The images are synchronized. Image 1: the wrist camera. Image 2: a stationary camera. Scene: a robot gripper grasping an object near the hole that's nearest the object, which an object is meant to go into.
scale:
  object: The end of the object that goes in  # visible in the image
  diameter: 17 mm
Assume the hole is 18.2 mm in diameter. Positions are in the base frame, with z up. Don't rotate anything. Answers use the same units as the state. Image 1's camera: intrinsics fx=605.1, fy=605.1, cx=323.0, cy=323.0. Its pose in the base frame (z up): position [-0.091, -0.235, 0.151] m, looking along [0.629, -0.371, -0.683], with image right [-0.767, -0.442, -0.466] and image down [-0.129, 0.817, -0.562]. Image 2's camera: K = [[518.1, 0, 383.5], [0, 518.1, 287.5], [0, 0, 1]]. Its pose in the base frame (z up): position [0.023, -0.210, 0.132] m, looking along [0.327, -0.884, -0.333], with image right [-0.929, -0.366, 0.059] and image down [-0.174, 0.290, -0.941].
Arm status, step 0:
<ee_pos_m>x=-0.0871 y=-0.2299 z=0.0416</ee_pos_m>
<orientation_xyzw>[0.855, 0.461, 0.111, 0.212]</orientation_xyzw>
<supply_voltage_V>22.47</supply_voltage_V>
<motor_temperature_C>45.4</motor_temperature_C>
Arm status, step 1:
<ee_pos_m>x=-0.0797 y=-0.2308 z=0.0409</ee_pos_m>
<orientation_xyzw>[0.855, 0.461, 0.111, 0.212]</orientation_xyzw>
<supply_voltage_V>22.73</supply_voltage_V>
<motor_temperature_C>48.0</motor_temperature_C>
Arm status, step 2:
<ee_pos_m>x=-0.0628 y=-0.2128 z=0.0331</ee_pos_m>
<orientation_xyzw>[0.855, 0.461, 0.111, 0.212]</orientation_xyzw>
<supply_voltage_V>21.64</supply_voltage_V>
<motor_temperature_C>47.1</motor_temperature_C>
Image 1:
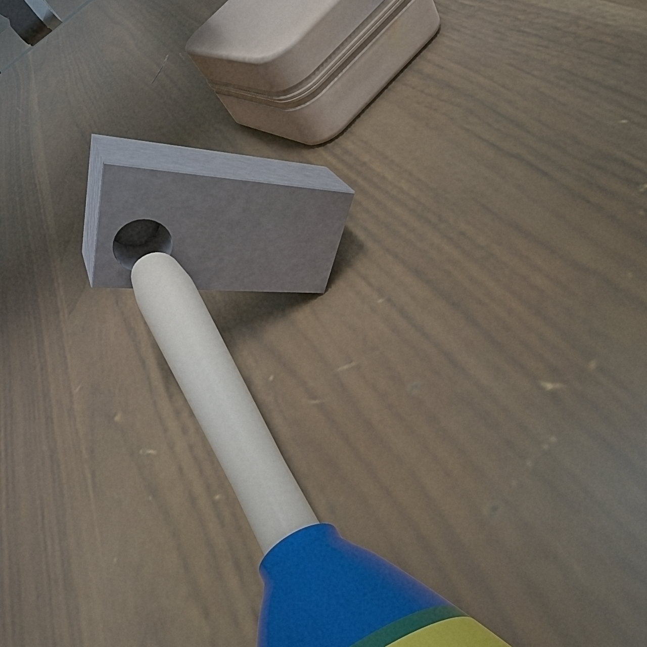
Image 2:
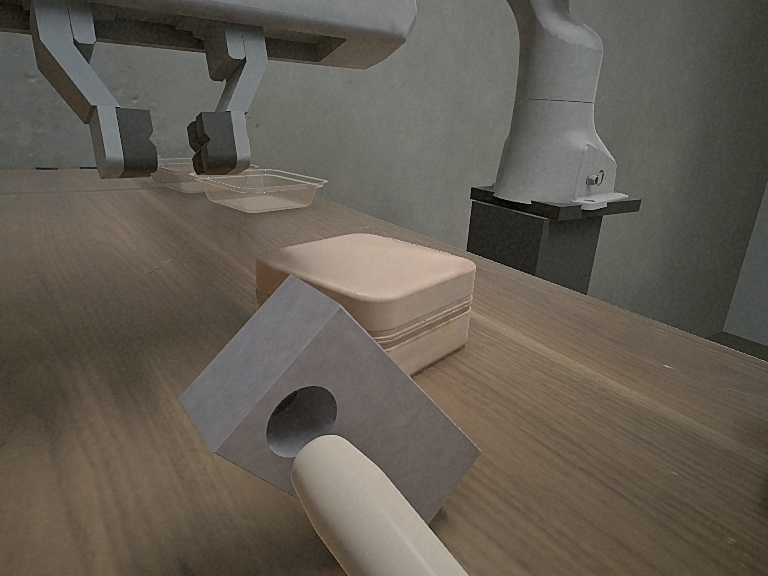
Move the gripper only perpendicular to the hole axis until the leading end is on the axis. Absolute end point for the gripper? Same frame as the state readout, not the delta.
x=-0.0635 y=-0.2139 z=0.0367
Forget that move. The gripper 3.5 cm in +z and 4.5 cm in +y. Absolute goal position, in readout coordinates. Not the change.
x=-0.0628 y=-0.1678 z=0.0681
